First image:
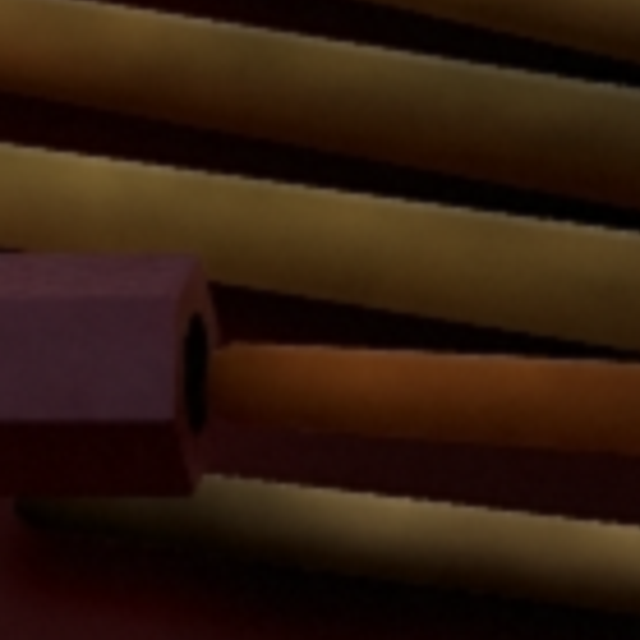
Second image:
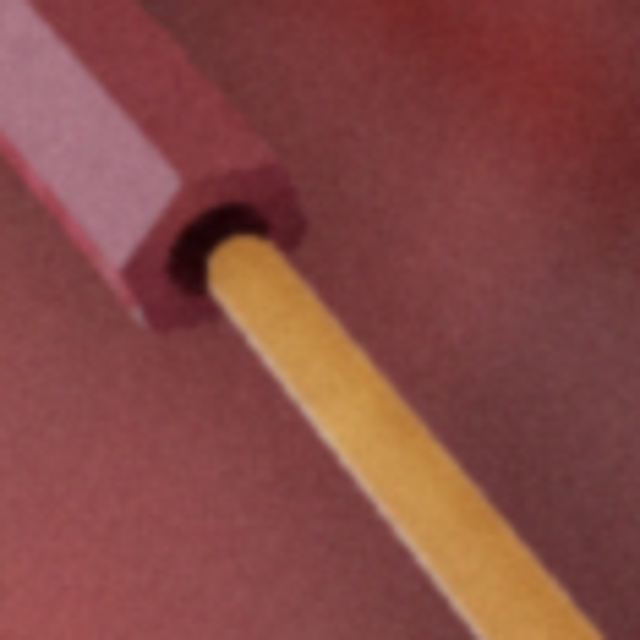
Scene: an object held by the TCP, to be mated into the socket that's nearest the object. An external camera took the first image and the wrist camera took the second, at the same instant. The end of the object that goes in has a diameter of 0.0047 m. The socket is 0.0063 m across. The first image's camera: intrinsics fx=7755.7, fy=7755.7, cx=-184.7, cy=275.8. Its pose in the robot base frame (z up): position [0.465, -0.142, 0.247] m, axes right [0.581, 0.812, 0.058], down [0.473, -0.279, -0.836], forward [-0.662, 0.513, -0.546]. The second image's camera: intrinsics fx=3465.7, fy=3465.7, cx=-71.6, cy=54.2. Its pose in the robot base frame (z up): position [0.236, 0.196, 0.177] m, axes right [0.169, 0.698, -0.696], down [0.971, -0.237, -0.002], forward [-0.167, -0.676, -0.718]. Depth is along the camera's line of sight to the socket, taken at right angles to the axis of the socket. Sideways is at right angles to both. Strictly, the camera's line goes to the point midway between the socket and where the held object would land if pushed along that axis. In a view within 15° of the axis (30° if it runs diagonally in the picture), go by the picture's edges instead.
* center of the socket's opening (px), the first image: [196, 374]
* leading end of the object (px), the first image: [211, 382]
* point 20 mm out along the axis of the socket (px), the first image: [586, 373]
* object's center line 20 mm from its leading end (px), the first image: [598, 406]
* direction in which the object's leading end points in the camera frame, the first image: [-0.96, -0.06, 0.27]
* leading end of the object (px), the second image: [231, 255]
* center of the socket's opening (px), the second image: [216, 249]
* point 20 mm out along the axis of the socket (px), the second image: [413, 478]
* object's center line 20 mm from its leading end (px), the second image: [429, 502]
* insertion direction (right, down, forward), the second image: [-0.45, -0.55, 0.71]
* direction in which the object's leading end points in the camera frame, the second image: [-0.45, -0.60, 0.66]
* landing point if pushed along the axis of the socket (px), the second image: [225, 248]
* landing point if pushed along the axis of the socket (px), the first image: [198, 383]
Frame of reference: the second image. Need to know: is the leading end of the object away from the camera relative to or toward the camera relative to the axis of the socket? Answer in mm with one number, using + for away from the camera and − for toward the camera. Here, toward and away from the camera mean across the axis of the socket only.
0
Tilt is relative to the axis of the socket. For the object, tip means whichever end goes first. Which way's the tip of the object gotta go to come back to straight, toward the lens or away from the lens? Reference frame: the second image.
Away
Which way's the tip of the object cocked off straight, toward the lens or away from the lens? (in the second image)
Toward
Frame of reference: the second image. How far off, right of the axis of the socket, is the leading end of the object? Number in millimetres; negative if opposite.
0
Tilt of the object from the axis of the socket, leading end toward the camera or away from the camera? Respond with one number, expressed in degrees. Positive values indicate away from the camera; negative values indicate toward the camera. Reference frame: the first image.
2
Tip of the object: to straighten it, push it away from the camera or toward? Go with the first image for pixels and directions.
Toward
